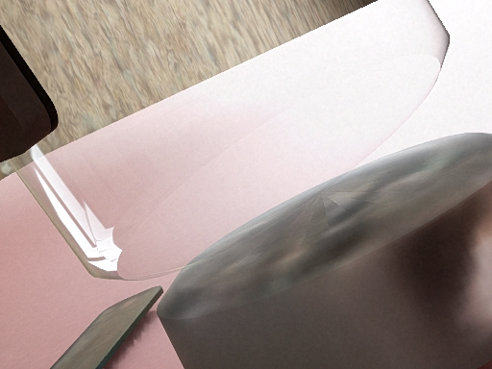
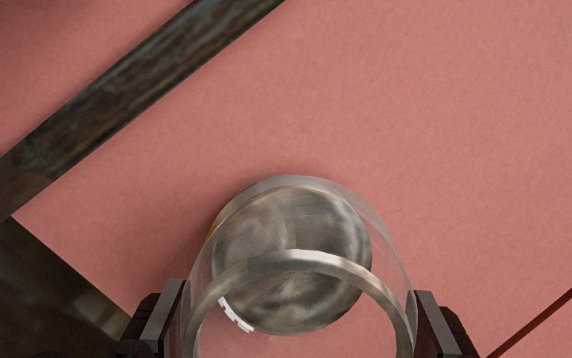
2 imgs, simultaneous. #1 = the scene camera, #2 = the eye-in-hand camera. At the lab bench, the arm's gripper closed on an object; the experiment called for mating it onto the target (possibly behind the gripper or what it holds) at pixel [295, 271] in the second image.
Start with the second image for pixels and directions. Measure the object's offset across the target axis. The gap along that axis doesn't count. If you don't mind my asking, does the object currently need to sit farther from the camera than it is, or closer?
farther

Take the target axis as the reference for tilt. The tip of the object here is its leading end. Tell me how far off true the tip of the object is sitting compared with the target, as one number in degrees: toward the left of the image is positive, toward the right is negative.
-10°

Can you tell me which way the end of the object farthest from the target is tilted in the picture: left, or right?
Left
